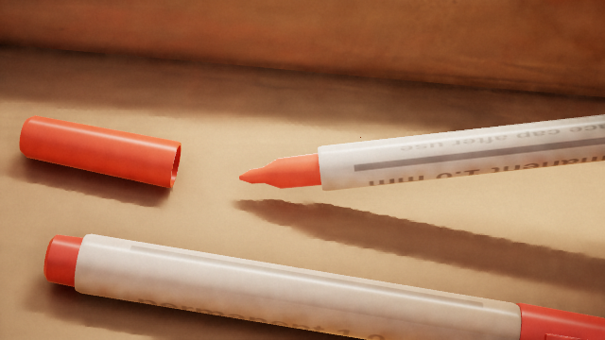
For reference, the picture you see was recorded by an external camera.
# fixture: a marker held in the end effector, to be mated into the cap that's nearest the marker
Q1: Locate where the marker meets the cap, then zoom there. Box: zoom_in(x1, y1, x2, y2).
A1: zoom_in(120, 70, 360, 310)
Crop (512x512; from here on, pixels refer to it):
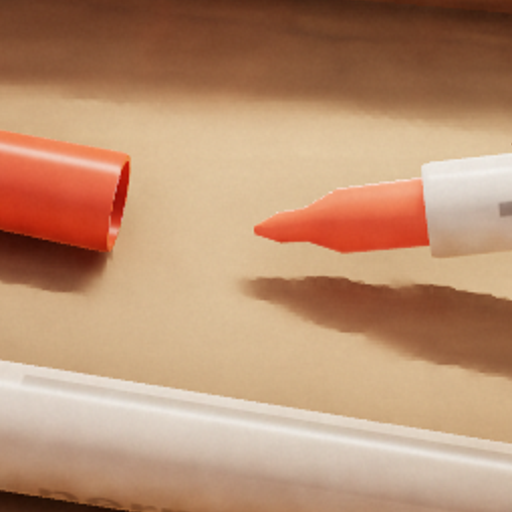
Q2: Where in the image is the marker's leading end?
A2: [254, 230]
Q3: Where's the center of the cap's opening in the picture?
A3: [119, 203]
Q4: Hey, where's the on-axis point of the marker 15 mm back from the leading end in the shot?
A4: [383, 216]
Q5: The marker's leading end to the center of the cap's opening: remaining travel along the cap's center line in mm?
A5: 16.0 mm
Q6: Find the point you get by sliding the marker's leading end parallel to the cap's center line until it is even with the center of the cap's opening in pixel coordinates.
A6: [119, 203]
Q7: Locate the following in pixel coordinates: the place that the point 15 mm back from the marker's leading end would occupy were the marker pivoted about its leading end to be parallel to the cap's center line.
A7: [381, 255]
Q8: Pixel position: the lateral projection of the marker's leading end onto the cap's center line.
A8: [254, 230]
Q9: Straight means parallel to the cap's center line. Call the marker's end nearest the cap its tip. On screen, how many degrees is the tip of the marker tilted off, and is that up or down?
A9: 17°, down
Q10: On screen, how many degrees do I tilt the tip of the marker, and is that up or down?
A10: 17°, up
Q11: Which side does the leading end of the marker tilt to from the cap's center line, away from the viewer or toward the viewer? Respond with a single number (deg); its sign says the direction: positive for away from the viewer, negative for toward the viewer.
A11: +2
